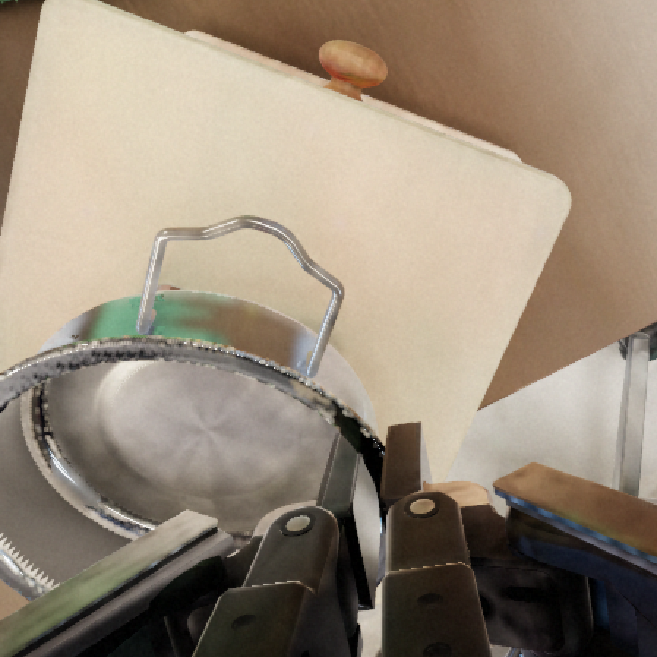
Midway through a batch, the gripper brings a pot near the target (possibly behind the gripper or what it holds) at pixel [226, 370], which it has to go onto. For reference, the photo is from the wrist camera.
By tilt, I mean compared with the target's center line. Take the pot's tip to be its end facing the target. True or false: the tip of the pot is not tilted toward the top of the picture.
False
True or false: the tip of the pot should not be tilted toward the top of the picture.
True
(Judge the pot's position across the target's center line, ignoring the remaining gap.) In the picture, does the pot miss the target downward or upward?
It misses downward in the picture.
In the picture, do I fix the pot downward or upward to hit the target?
Fix it upward in the picture.
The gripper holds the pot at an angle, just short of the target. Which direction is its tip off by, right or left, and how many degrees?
Left, 5.7 degrees
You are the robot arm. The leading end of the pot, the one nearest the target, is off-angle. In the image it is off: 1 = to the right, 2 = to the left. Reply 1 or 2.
2
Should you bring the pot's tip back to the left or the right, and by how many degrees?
The right, 5.7°
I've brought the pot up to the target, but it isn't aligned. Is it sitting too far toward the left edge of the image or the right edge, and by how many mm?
The right edge, 4.3 mm
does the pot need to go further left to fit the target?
yes
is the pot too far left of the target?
no
